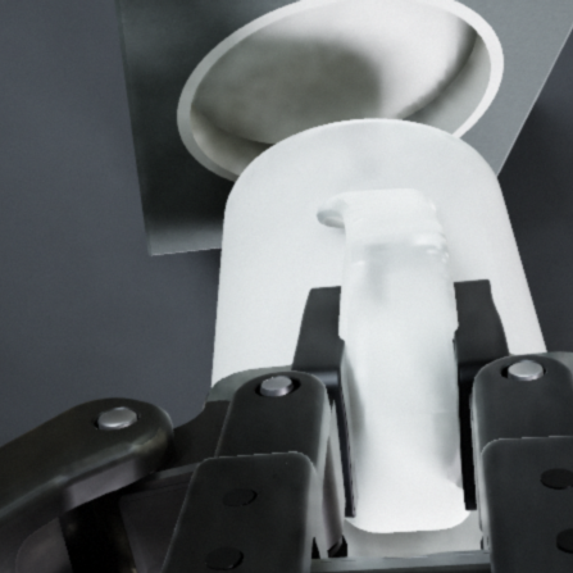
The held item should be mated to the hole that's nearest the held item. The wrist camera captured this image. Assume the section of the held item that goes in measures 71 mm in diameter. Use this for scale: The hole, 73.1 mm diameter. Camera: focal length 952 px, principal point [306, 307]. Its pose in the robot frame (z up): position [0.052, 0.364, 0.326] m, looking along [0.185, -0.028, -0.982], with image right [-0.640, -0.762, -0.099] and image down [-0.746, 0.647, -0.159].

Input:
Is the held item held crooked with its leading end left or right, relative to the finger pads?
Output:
Left
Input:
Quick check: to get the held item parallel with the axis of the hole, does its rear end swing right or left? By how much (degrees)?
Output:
Right, 6°
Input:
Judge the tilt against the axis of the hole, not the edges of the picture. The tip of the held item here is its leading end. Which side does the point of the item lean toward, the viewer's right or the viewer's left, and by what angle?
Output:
The viewer's right, 6°
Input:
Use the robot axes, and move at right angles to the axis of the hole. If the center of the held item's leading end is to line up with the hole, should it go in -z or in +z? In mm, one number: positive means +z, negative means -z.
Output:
+21.0
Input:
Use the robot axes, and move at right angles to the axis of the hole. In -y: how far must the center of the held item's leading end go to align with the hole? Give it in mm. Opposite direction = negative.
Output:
+2.6
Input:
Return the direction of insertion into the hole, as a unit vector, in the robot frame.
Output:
[0.86, -0.47, -0.22]
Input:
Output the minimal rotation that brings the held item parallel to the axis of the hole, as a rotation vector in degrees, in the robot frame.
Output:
[-4, -10, 6]
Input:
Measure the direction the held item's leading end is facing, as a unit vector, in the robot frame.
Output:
[0.75, -0.53, -0.39]
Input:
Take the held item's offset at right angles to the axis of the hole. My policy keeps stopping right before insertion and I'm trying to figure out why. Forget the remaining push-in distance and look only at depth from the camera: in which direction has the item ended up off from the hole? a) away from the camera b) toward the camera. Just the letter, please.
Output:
a
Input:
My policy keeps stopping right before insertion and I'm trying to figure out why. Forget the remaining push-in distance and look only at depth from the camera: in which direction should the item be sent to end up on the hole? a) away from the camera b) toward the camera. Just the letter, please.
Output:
b
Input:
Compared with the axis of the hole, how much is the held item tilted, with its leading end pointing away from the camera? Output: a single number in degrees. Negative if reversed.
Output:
+11
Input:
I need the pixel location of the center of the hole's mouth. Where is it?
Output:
[341, 105]
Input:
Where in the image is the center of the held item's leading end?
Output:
[361, 210]
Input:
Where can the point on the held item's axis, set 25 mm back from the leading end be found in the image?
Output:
[369, 291]
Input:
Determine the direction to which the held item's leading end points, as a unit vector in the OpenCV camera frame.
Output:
[-0.04, -0.84, 0.54]
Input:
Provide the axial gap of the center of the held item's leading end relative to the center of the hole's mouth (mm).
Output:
17.7 mm
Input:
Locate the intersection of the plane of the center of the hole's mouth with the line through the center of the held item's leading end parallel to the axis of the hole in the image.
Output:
[348, 151]
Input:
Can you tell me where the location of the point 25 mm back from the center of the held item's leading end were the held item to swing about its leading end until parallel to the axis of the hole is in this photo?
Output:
[381, 298]
